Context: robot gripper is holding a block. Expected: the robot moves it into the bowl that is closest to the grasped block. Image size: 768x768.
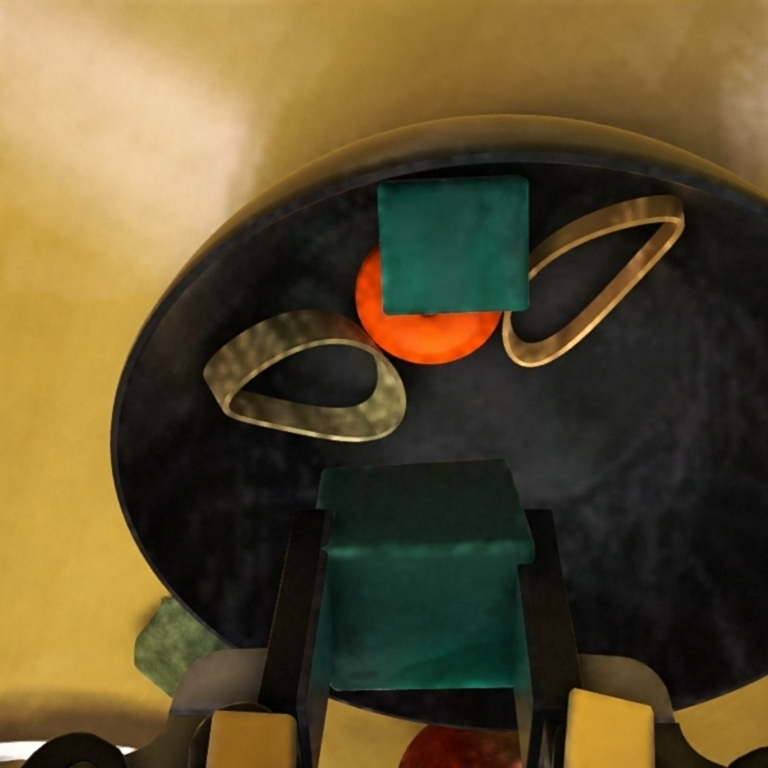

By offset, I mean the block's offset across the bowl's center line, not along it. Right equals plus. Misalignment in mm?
-16 mm
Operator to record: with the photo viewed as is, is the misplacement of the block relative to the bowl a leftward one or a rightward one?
Leftward
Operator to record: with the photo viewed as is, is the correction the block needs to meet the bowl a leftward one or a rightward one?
Rightward
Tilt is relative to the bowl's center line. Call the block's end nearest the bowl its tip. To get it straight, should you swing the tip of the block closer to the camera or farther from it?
closer
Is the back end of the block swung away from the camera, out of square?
No
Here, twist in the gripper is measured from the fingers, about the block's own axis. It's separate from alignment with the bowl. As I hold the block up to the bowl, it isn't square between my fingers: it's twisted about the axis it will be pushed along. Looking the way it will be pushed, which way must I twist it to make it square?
Clockwise
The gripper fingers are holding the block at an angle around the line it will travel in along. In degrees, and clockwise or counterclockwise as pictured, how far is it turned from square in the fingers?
5 degrees, counterclockwise
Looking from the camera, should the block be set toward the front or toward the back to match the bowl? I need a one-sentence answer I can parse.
It should be set toward the back.
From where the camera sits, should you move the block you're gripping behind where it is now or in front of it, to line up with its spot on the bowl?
Behind
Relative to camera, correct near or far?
Far
